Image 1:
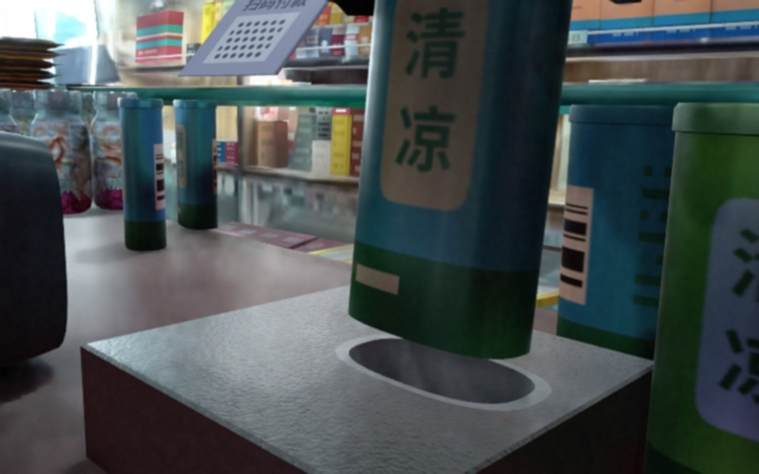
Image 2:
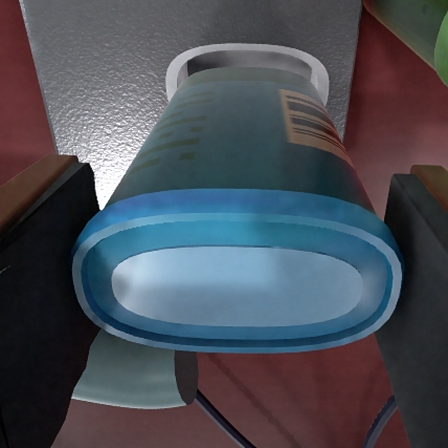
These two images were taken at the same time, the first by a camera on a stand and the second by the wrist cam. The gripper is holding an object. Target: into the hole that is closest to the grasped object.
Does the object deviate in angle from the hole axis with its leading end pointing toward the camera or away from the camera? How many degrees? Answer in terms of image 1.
toward, 3°
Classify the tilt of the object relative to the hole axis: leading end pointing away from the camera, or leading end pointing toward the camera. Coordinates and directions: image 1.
toward
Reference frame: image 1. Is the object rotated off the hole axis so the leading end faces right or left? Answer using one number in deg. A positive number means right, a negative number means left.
-4
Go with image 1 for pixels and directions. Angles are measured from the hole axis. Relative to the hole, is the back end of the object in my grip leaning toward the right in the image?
Yes
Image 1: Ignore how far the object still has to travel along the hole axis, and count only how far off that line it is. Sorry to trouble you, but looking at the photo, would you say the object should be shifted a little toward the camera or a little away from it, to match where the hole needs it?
away
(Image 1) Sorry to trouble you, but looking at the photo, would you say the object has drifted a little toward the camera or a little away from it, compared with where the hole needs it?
toward
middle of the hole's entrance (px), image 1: [436, 367]
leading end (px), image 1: [433, 329]
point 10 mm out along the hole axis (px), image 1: [438, 318]
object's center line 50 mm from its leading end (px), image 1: [461, 64]
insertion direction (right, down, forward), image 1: [-0.02, 0.98, 0.18]
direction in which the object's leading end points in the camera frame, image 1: [-0.09, 0.99, 0.14]
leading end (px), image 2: [247, 106]
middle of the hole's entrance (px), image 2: [247, 90]
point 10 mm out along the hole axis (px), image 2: [245, 102]
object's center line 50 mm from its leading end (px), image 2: [242, 188]
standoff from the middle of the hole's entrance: 8.3 mm
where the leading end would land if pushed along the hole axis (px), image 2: [248, 95]
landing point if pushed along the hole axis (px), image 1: [432, 369]
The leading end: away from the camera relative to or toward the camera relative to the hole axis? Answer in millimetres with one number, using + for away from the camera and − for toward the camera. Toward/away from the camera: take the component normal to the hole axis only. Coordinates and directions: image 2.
1.7
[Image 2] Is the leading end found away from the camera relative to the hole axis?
yes
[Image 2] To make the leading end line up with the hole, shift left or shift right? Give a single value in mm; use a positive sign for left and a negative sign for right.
0.6
